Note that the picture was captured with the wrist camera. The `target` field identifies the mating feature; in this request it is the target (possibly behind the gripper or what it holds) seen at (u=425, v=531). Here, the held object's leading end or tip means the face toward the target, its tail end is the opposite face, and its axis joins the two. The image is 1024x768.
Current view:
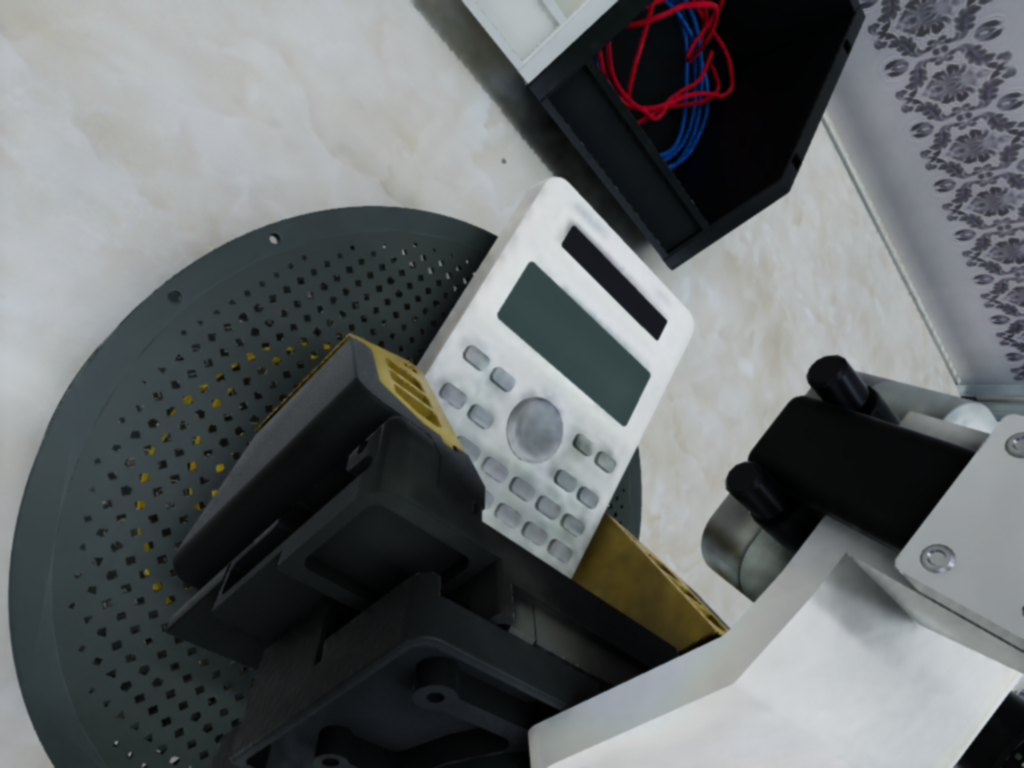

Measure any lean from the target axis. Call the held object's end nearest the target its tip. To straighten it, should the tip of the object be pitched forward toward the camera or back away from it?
The tip should be pitched forward toward the camera.
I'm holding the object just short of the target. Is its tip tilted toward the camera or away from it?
Away from the camera.
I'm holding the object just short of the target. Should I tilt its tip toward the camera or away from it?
Toward the camera.
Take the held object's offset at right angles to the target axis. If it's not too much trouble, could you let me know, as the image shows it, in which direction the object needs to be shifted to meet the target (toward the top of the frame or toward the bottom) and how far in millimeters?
Toward the bottom of the frame, 30.3 mm
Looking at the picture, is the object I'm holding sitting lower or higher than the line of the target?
higher
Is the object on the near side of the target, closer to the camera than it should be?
No
